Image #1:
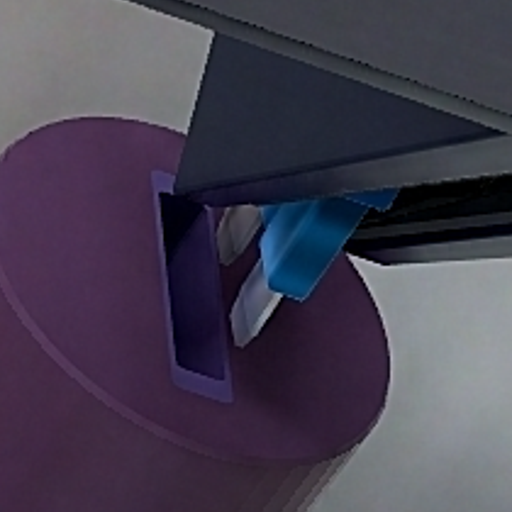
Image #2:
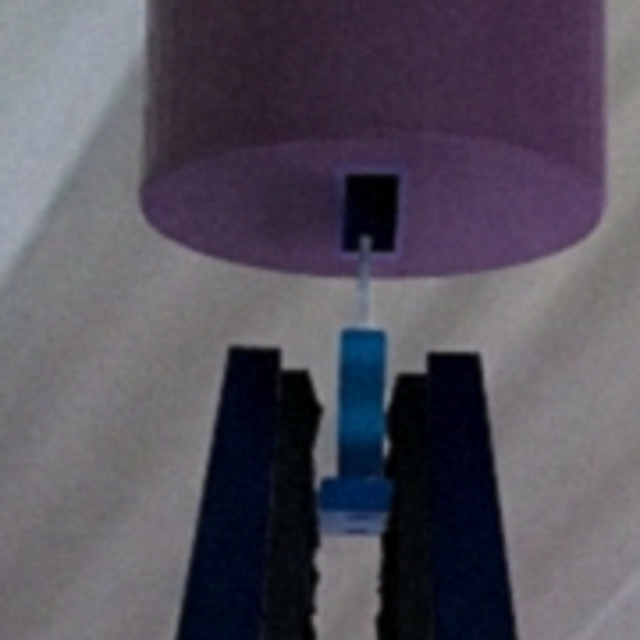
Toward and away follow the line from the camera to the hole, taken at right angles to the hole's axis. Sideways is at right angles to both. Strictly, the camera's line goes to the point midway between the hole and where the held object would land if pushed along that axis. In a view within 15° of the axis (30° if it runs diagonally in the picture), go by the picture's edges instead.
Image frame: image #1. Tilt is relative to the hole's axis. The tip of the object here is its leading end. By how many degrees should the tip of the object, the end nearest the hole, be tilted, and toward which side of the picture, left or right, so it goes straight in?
2.6° to the left
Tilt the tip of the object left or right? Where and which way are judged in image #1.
Left
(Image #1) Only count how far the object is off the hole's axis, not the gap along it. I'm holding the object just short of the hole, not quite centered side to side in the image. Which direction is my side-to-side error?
Rightward.
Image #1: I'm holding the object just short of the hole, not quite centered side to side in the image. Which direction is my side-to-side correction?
Leftward.
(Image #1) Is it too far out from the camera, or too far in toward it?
Too far in toward the camera, 3.9 mm.
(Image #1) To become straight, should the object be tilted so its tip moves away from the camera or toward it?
It should be tilted so its tip moves away from the camera.
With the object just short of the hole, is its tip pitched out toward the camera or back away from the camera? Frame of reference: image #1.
Out toward the camera
